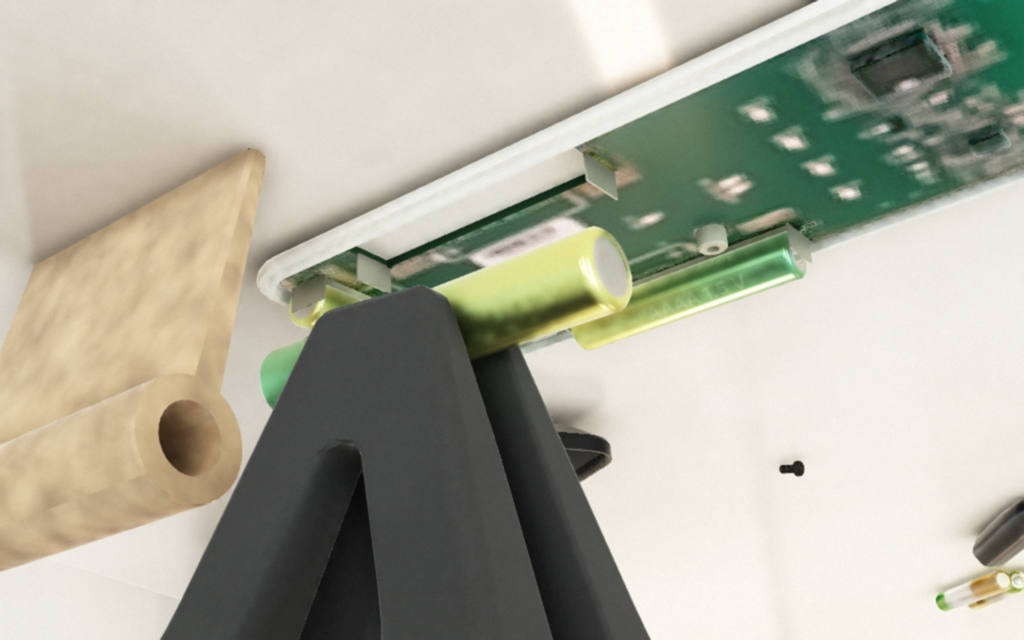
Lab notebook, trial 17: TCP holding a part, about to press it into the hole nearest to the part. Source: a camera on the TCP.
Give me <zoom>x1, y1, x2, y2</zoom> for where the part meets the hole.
<zoom>70, 240, 370, 540</zoom>
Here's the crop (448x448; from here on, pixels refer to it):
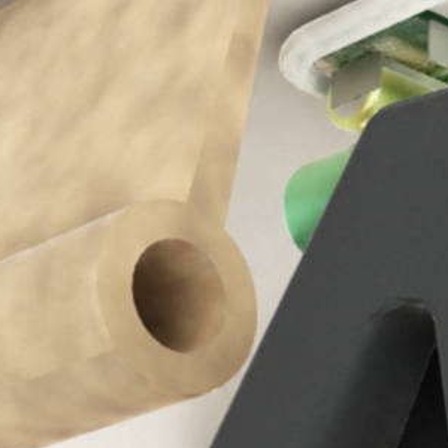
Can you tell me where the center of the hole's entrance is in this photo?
(180, 295)
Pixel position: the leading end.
(312, 219)
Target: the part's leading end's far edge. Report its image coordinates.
(347, 206)
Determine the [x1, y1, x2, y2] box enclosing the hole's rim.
[132, 238, 226, 353]
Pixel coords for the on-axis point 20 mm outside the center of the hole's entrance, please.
(365, 225)
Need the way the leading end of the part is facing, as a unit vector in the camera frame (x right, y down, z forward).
[-0.80, 0.28, 0.53]
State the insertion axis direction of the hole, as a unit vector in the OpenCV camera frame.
[-0.79, 0.30, 0.53]
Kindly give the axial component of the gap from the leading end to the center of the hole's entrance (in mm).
18
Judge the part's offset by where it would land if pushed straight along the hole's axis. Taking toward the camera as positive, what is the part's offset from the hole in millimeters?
2 mm
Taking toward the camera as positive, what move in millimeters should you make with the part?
-2 mm
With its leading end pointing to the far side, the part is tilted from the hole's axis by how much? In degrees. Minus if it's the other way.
0
